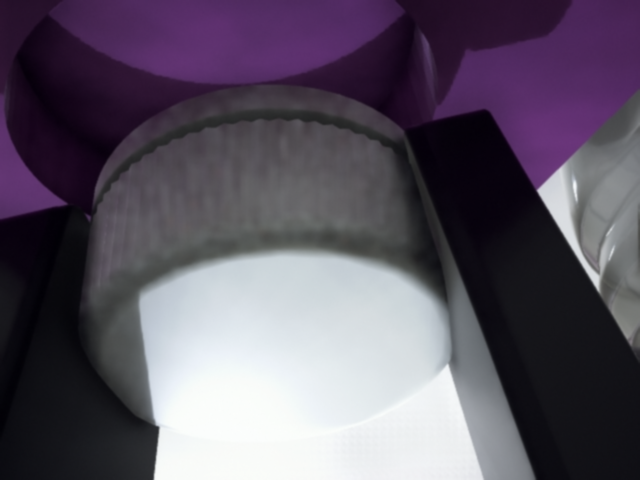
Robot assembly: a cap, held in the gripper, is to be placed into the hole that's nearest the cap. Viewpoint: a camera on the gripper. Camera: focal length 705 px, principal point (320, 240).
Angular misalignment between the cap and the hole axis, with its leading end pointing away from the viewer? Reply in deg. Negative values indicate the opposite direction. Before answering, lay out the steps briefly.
If it were straight, the cap would be seen about 57° from end-on
It's seen about 47° from end-on
Its back end leans 57 - 47 = 10° toward the viewer, so its leading end points away from the viewer
Answer: 10
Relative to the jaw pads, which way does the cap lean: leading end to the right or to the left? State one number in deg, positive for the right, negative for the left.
2
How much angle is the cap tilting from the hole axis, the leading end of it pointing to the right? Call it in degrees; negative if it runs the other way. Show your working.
Leading end at (267, 221)
10 mm back along its center line: (274, 311)
If it were straight, that would be at (281, 321)
The difference has a component of 6.1 px to the left
At about 12.14 px/mm, that's 6.1 / 12.14 = 0.5 mm
Its back end leans asin(0.5 / 10) = 3° that way, so its leading end points to the right
Answer: 3
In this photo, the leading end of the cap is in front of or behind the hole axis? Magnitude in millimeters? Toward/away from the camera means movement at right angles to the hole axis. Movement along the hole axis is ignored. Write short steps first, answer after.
Leading end at (267, 221), hole at (232, 130)
Gap along the axis ≈ 5.7 mm
Pushed straight in, it lands at (261, 171)
Its miss has a component of 43.7 px away from the viewer
Scale that way ≈ 6.89 px/mm
Offset = 43.7 / 6.89 = 6.3 mm
Answer: Behind, 6.3 mm
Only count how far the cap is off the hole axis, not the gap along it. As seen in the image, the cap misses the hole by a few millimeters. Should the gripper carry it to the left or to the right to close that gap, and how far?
To the left, 2.2 mm
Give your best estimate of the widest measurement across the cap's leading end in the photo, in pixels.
341 px
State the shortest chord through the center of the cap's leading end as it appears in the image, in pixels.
233 px
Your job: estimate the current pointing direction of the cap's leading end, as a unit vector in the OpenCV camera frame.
[-0.10, -0.75, 0.65]
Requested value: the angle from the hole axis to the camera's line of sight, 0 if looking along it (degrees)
50°
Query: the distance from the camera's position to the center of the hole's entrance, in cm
6.2 cm
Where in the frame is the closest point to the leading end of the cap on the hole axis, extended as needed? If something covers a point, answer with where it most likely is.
(238, 183)
